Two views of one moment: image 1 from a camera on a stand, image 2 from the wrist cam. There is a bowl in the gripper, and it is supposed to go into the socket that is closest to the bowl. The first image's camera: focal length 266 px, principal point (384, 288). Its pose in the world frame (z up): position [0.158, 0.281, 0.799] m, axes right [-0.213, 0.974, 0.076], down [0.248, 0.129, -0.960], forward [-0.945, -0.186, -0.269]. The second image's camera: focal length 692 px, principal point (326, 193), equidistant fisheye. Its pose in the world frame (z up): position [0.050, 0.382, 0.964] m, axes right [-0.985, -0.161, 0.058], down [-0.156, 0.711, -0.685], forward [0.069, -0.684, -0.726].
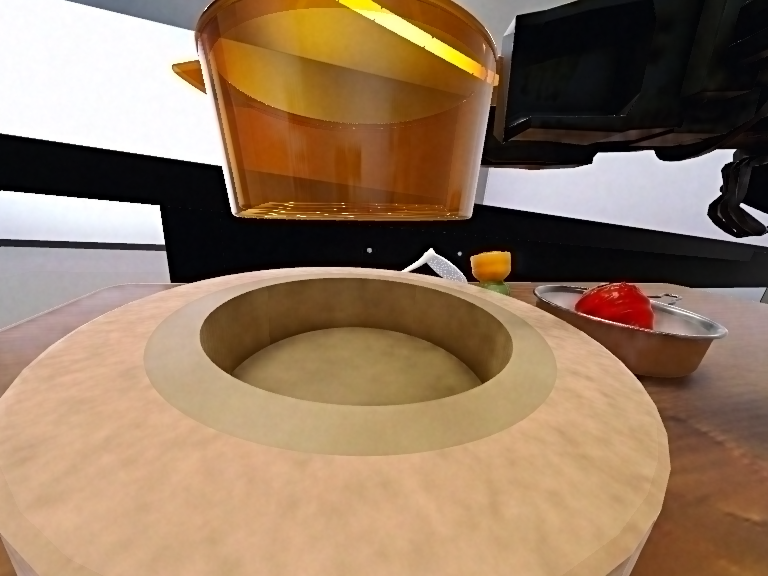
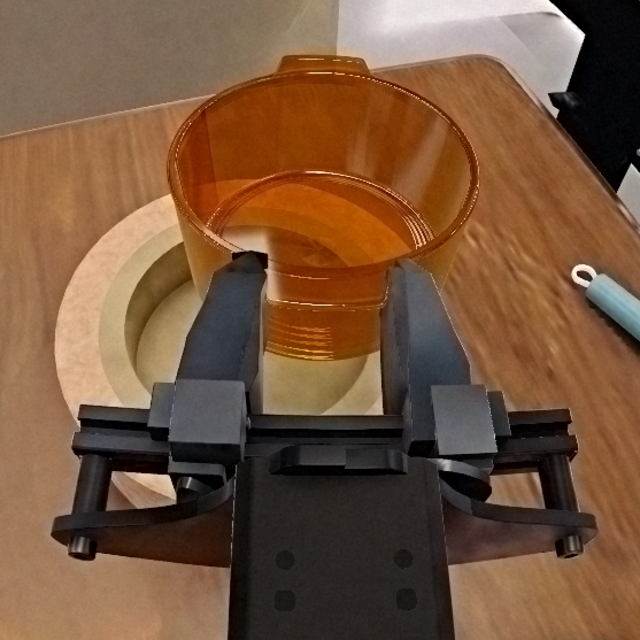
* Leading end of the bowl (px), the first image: (357, 216)
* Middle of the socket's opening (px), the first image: (364, 310)
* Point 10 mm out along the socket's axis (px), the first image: (366, 278)
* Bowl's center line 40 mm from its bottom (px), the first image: (355, 85)
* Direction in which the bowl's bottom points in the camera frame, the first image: [-0.01, 0.96, 0.28]
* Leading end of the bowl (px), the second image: (318, 255)
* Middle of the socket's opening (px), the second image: (248, 319)
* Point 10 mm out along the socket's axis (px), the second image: (247, 302)
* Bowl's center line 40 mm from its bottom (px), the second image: (324, 155)
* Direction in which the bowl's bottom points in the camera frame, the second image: [-0.05, 0.73, 0.68]
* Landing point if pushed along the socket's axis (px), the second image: (314, 305)
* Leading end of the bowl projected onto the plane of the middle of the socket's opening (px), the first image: (353, 289)
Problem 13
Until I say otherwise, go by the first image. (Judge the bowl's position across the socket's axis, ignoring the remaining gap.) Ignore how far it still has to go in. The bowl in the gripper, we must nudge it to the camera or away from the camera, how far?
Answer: To the camera, 23 mm.
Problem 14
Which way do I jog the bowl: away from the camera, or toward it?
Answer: toward
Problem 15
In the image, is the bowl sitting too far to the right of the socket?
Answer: No
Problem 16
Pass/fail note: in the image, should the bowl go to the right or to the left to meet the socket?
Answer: To the right
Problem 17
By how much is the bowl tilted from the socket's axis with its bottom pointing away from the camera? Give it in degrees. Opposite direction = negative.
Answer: 0
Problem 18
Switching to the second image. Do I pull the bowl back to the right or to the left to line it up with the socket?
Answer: left
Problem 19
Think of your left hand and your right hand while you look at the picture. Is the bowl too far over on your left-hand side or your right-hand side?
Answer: It's too far over on the right-hand side.
